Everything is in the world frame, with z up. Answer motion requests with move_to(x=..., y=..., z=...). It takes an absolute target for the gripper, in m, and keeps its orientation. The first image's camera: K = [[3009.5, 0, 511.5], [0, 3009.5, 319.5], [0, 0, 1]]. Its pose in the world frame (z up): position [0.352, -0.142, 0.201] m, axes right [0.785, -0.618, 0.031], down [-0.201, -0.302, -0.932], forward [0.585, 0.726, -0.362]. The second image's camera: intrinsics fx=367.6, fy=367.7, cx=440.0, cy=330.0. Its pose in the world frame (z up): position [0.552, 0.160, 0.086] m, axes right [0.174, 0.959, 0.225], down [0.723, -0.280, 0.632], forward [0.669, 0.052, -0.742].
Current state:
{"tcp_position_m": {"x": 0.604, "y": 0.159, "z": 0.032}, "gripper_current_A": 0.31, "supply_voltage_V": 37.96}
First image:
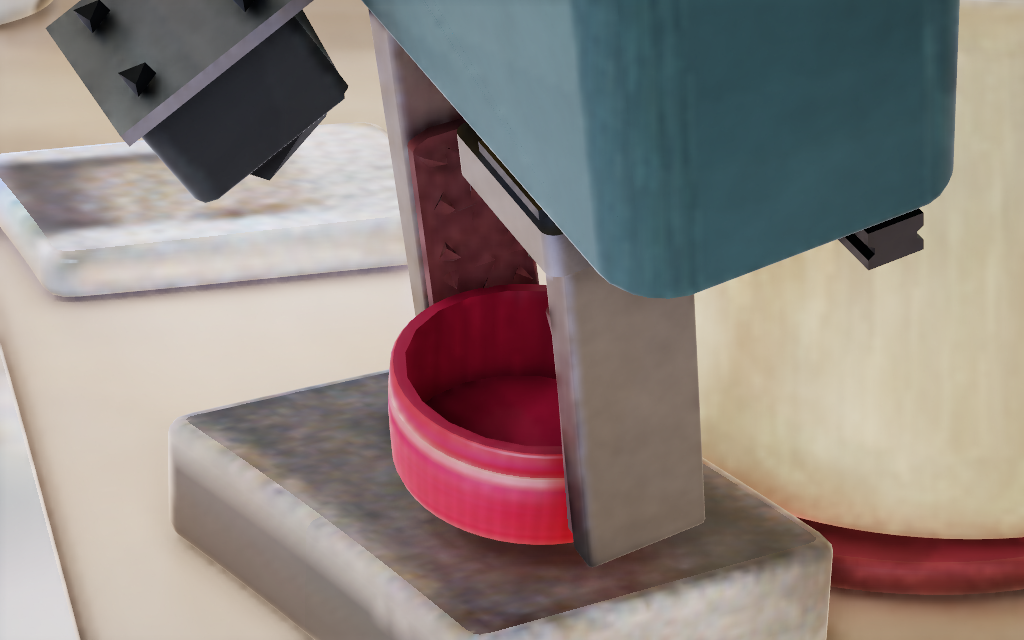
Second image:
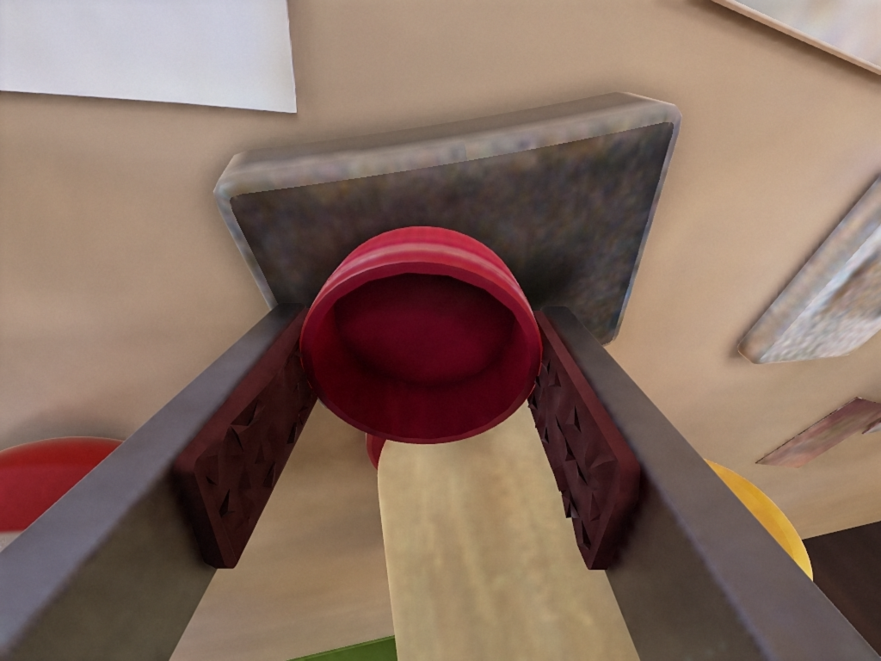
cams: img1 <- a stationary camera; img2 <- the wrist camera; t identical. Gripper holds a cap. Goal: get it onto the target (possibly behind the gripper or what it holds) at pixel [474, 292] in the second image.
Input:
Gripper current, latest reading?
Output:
0.31 A

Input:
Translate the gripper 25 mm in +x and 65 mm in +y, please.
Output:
move_to(x=0.629, y=0.224, z=0.032)
